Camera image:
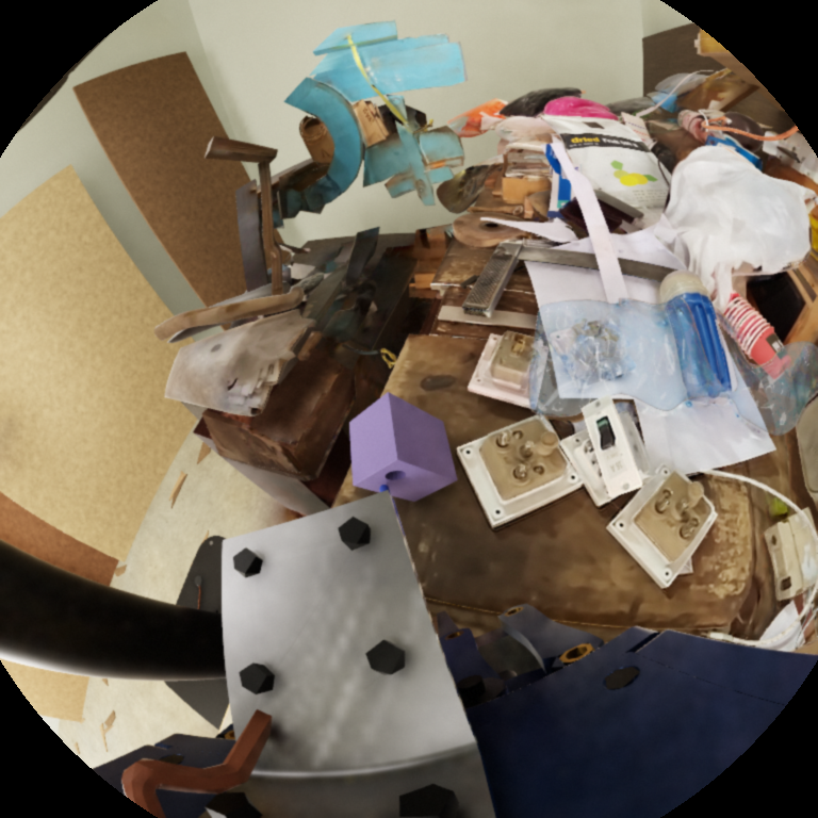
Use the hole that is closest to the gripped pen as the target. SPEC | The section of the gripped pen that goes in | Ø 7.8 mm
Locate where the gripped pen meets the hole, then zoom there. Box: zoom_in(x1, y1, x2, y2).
zoom_in(320, 430, 430, 540)
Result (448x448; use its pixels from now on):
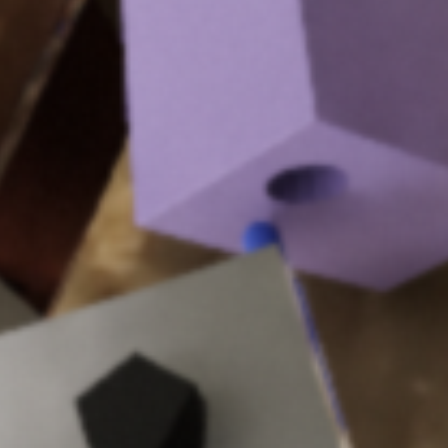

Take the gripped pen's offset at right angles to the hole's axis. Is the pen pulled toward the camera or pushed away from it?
pushed

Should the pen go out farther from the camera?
No

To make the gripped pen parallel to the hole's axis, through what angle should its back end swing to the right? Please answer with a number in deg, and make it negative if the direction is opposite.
-7

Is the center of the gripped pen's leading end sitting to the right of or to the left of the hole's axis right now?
Left

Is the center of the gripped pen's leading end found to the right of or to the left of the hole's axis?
Left
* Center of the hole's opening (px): (307, 184)
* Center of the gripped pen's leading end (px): (258, 230)
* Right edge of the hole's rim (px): (350, 179)
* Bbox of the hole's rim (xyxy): [265, 164, 349, 203]
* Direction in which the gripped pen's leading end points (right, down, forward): [-0.27, -0.62, 0.74]
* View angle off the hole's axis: 64°
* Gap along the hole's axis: 2 mm
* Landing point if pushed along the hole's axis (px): (257, 219)
